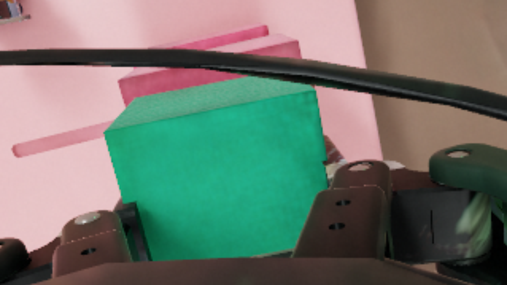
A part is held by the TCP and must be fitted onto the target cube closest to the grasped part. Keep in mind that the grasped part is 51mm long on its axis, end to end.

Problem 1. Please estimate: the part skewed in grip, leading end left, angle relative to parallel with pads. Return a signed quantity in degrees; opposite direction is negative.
1.6
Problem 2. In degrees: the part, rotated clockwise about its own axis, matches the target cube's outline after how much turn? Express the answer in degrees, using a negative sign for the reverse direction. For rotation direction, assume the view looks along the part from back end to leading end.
-1.8
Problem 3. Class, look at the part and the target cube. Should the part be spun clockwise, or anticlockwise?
anticlockwise
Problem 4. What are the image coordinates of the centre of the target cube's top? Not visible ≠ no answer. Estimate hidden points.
(229, 149)
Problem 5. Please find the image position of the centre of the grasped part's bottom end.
(229, 157)
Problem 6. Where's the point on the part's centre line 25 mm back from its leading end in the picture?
(230, 179)
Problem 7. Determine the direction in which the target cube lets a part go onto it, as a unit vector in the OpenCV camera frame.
[-0.08, -0.29, 0.95]
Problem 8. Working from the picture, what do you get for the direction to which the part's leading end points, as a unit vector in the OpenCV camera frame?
[-0.09, -0.29, 0.95]
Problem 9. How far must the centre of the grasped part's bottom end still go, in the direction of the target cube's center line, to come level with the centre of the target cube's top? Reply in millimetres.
Unclear from nearly end-on: probably 0 to 15 mm. A look from the side would help.
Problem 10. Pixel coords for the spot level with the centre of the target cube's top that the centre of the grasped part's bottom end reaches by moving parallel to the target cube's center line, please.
(229, 149)
